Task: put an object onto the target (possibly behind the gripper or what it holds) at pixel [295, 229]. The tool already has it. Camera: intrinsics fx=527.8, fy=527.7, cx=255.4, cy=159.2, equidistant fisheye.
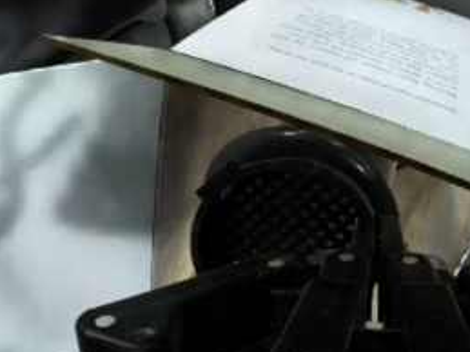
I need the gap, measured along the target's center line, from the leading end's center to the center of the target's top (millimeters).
11.9 mm

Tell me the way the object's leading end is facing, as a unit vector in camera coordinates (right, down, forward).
[0.35, -0.27, 0.90]

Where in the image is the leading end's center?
[293, 236]

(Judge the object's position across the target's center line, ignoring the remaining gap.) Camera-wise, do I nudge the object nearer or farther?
farther

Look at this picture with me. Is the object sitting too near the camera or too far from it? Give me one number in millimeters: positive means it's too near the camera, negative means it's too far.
+6.7 mm

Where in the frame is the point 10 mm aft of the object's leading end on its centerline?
[285, 247]

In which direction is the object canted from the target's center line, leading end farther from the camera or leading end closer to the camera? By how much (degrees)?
Farther, 13°

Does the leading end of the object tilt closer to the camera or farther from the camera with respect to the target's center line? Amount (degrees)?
Farther, 13°

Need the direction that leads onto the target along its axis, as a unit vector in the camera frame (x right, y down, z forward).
[0.35, -0.49, 0.80]

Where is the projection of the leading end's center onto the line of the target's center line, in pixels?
[286, 247]

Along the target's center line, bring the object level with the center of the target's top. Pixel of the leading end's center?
[302, 218]
